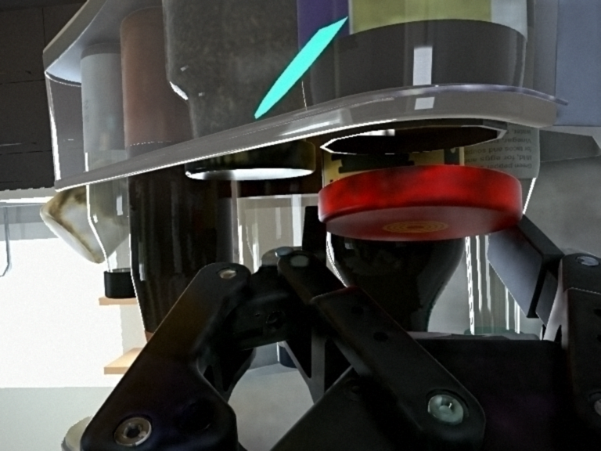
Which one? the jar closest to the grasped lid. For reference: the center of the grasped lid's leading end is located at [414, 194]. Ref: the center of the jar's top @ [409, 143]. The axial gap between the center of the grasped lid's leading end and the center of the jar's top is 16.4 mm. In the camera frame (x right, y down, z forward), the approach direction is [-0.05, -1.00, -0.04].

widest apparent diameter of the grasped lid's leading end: 203 px
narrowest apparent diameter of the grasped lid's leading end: 50 px
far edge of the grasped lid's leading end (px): [414, 214]
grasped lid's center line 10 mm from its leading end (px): [415, 224]
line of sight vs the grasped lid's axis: 75.7°
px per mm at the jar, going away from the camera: 0.4
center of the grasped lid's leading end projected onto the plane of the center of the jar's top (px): [412, 145]
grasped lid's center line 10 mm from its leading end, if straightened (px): [415, 224]
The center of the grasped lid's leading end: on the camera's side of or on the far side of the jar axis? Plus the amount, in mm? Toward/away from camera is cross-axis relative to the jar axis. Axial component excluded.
Unclear from this view: probably between 2.0 mm to the far side and 13.0 mm to the far side. A closer look or another angle would help.
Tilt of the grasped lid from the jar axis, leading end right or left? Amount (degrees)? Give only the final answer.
right, 0.3°
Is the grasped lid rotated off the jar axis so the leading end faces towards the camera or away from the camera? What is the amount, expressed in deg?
away, 13.4°
